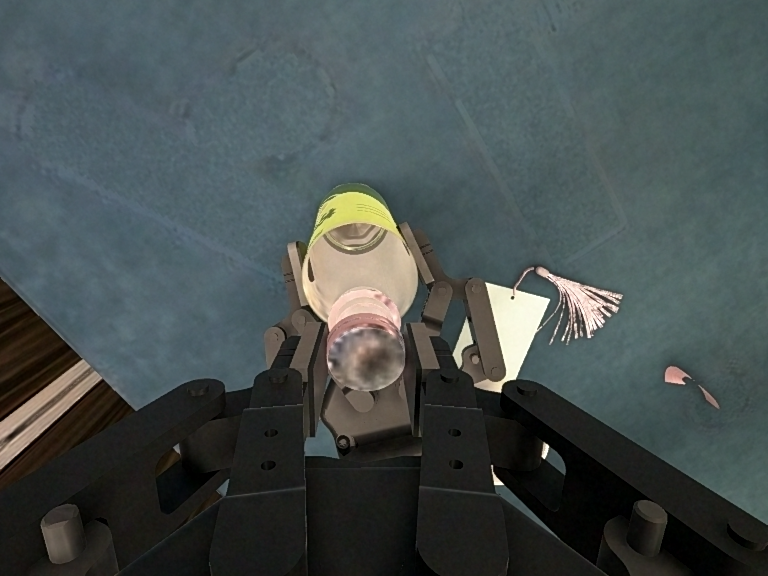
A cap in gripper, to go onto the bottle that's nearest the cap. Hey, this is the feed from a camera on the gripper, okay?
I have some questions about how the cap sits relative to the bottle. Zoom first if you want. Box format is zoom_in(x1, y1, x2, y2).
zoom_in(290, 230, 450, 390)
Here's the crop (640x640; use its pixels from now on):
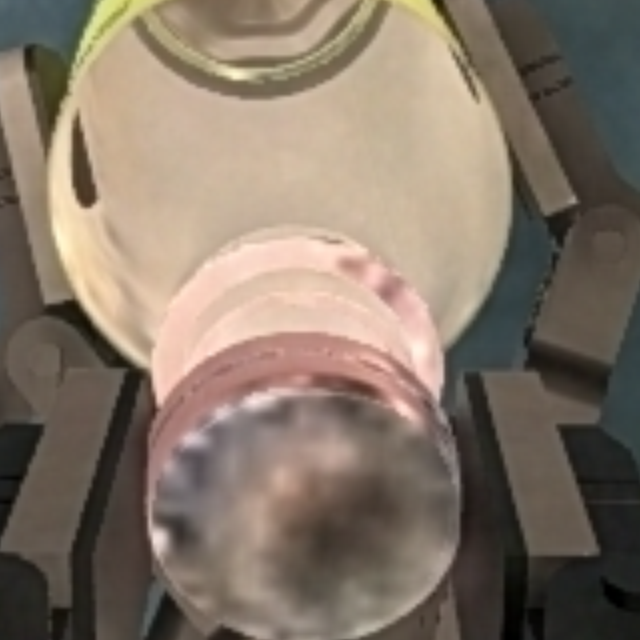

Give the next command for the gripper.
Swing the cap's tail end 5 deg toward the viewer, pivoting on its leading end. Shift the cap 3.9 mm away from the viewer. Then guide it straight on.

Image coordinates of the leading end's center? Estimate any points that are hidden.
(301,468)

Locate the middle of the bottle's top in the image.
(300,403)

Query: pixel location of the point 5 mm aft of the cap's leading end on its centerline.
(300,498)

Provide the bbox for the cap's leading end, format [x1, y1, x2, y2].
[145, 330, 457, 597]

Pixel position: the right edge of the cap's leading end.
(457,473)

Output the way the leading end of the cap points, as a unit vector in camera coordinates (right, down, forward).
[-0.03, -0.41, 0.91]

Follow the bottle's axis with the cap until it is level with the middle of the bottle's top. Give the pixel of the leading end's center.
(305,369)

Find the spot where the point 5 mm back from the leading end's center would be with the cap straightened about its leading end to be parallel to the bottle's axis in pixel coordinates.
(300,494)
